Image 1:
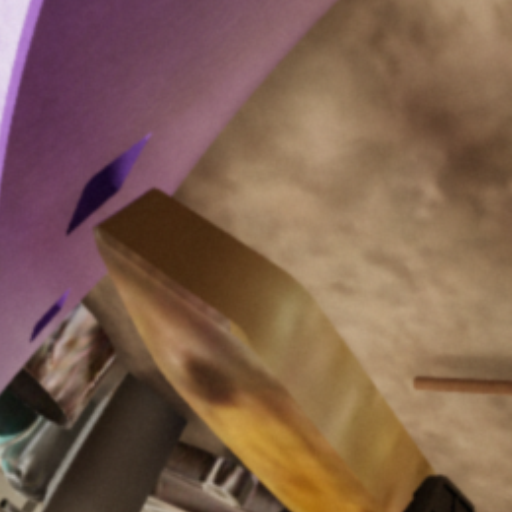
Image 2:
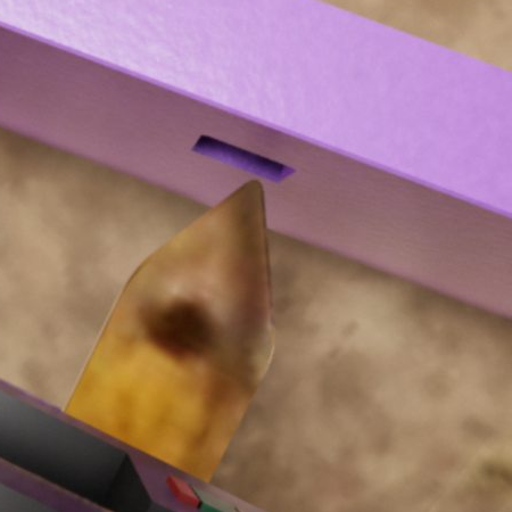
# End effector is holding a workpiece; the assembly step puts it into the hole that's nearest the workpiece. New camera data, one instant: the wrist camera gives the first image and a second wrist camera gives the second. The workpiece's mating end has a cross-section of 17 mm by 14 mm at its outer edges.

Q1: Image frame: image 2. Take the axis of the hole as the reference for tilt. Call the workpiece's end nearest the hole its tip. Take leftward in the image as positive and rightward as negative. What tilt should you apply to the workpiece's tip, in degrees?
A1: 4°
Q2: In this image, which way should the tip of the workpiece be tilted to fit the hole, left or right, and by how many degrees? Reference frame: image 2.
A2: Left, 4 degrees
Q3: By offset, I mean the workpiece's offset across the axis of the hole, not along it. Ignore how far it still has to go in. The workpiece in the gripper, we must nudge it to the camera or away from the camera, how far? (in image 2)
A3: Away from the camera, 2.3 mm.
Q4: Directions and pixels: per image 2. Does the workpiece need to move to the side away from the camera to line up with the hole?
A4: Yes
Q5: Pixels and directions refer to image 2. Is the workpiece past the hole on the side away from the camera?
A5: No
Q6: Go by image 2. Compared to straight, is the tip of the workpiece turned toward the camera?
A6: No
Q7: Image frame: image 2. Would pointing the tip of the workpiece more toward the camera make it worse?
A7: No
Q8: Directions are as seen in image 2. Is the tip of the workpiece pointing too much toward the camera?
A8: No
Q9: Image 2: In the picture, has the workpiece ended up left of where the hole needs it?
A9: No
